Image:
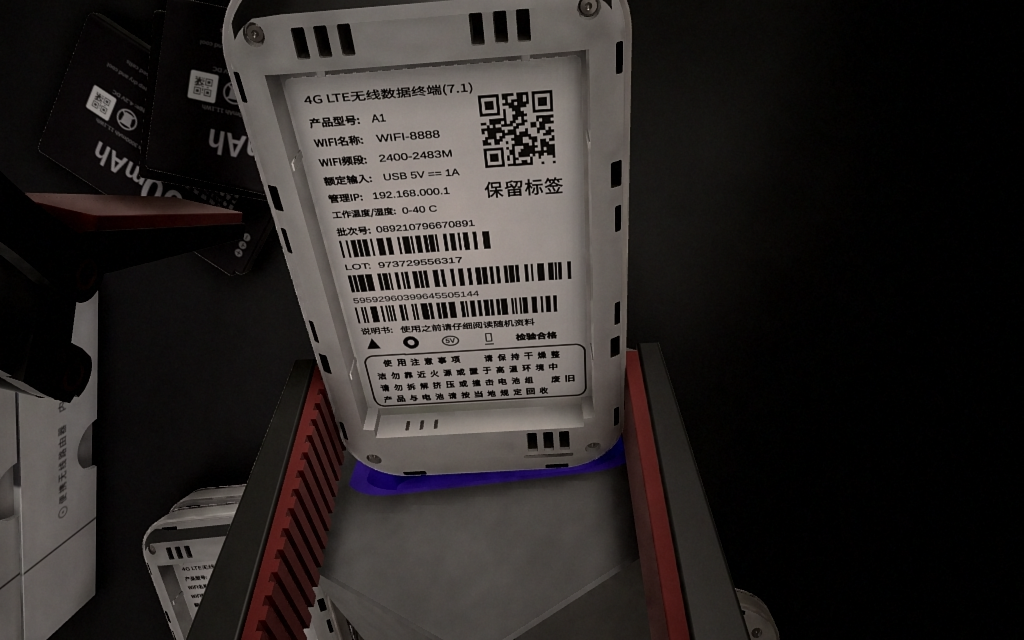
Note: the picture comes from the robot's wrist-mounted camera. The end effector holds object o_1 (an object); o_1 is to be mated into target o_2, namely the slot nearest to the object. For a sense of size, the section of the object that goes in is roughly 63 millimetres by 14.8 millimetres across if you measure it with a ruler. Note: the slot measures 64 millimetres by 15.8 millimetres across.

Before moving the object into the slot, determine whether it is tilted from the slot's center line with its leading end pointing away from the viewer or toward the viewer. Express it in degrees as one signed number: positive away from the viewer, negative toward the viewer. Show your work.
If it were straight, the object would be seen about 41° from end-on
It's seen about 43° from end-on
Its back end leans 43 - 41 = 2° away from the viewer, so its leading end points toward the viewer
=> -2
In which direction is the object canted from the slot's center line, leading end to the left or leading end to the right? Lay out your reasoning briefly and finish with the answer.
Leading end at (488, 459)
50 mm back along its center line: (462, 281)
If it were straight, that would be at (418, 299)
The difference has a component of 47.5 px to the right
At about 5.19 px/mm, that's 47.5 / 5.19 = 9.2 mm
Its back end leans asin(9.2 / 50) = 11° that way, so its leading end points to the left
=> Left
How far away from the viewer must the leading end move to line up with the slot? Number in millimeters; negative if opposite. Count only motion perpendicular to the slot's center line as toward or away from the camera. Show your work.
Leading end at (488, 459), slot at (491, 452)
Gap along the axis ≈ 4.0 mm
Pushed straight in, it lands at (492, 469)
Its miss has a component of 15.4 px toward the viewer
Scale that way ≈ 3.17 px/mm
Offset = 15.4 / 3.17 = 4.9 mm
=> 4.9
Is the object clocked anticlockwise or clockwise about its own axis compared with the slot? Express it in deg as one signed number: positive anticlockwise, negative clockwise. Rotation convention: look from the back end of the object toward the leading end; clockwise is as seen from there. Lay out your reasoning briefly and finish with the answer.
Across its leading end, its midline runs from (390, 464) to (587, 453)
Matched to the slot, that would run from (391, 460) to (588, 457)
So it's rolled about 3° anticlockwise
=> 3
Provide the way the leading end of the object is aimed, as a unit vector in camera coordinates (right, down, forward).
[0.08, 0.80, 0.59]
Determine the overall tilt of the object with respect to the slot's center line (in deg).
11°
